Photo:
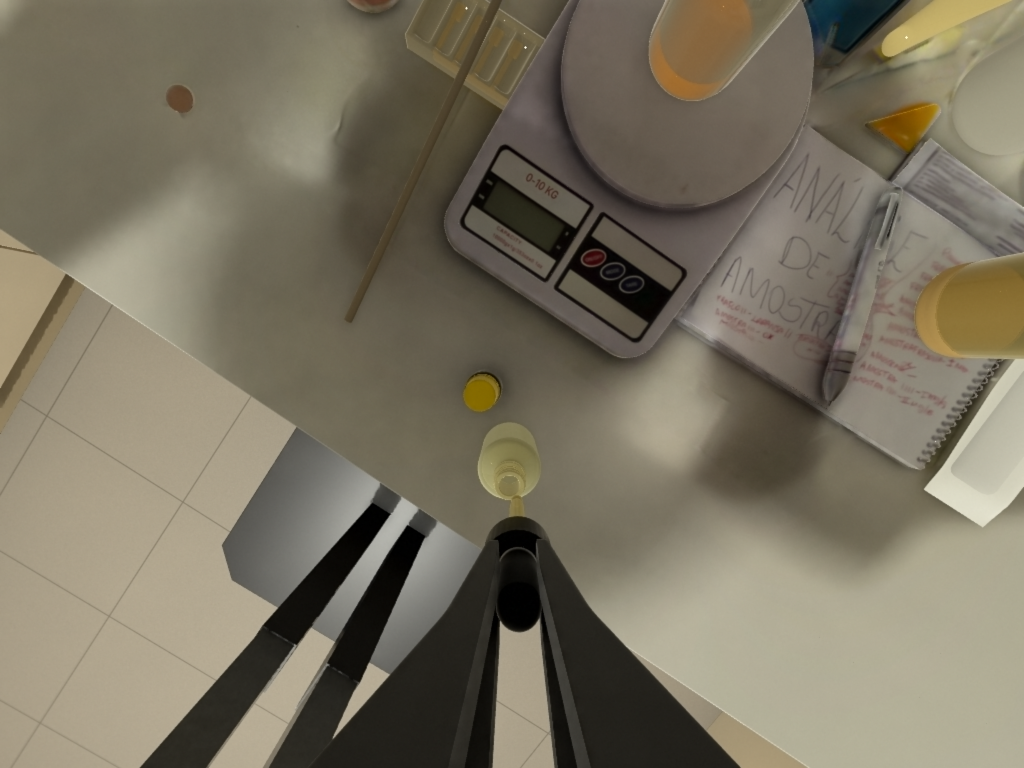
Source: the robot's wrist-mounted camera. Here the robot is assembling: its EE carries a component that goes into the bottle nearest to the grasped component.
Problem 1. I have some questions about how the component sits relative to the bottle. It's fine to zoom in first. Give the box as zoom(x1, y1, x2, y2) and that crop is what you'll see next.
zoom(460, 450, 560, 550)
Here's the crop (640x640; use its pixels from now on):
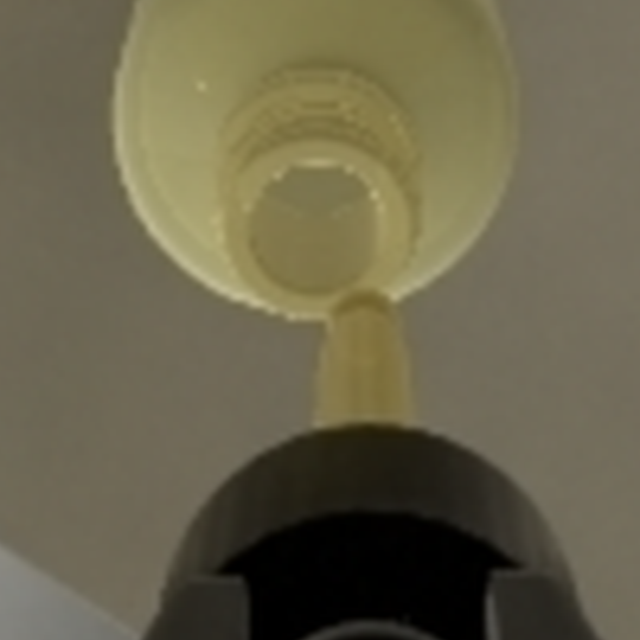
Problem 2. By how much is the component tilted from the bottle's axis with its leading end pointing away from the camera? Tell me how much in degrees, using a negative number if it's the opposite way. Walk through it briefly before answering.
If it were straight, the component would be seen about 24° from end-on
It's seen about 16° from end-on
Its back end leans 24 - 16 = 8° closer to the camera, so its leading end points farther from the camera
So: 8
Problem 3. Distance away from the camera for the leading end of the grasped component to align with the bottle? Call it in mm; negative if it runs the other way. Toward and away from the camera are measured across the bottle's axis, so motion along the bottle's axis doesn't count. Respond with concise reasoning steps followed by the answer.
Leading end at [362, 315], bottle at [317, 229]
Gap along the axis ≈ 7.7 mm
Pushed straight in, it lands at [361, 276]
Its miss has a component of 47.9 px farther from the camera
Scale that way ≈ 11.24 px/mm
Offset = 47.9 / 11.24 = 4.3 mm
So: -4.3
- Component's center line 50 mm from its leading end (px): [367, 553]
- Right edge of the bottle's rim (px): [383, 228]
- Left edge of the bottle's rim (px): [251, 231]
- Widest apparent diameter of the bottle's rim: 131 px
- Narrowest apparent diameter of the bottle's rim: 125 px
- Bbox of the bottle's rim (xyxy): [252, 166, 382, 292]
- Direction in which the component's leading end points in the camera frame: [0.01, 0.05, 1.00]
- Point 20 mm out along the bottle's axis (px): [317, 332]
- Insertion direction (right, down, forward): [-0.01, -0.10, 0.99]
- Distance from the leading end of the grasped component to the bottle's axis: 5.6 mm
